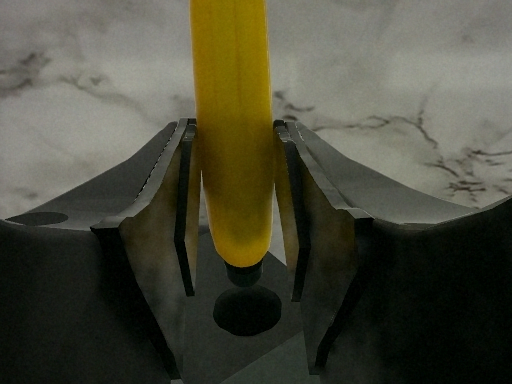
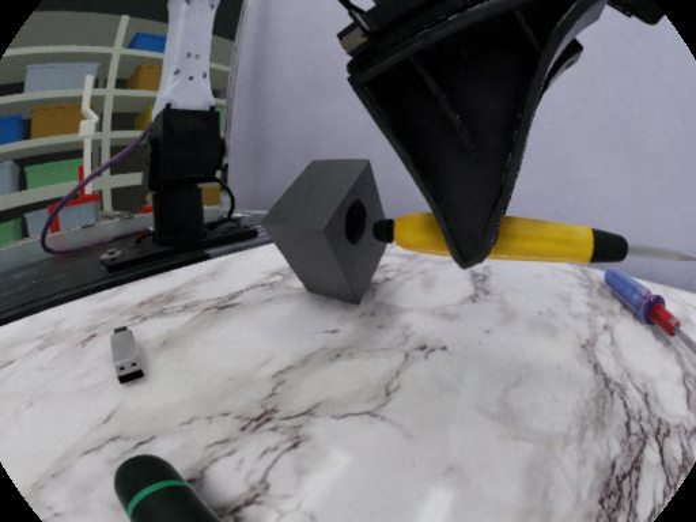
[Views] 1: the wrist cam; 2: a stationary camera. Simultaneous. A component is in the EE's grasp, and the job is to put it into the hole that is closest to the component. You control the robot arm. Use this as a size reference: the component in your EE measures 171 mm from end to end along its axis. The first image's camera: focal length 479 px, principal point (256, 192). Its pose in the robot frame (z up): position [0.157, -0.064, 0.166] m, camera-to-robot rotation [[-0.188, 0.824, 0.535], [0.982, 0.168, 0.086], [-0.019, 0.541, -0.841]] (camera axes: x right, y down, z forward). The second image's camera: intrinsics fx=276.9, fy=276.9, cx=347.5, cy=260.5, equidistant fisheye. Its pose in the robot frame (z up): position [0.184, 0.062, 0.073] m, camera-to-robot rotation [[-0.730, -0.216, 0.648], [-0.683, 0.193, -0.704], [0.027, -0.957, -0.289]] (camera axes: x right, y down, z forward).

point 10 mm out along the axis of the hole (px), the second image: (373, 224)
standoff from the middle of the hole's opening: 10.6 mm
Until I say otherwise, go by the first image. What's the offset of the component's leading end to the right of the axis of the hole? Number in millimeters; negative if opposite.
-0.1
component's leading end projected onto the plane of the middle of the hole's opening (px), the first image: (246, 301)
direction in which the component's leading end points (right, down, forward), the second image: [-0.86, -0.08, 0.51]
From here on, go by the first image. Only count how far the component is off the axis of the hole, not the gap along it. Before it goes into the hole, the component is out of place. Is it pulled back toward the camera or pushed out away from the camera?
Pushed out
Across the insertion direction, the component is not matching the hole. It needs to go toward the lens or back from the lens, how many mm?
Toward the lens, 3.2 mm.
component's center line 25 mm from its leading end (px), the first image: (241, 222)
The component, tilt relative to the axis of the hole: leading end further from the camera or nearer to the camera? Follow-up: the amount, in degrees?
5 deg further
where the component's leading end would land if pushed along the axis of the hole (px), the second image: (356, 228)
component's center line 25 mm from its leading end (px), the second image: (422, 232)
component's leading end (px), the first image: (244, 278)
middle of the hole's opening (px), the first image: (247, 308)
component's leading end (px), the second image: (375, 230)
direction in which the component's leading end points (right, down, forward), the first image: [0.03, 0.79, 0.61]
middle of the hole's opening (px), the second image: (356, 222)
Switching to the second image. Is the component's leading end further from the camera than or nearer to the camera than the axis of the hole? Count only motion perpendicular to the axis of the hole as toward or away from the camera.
further
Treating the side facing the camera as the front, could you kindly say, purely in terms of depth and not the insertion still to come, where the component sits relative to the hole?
Behind it
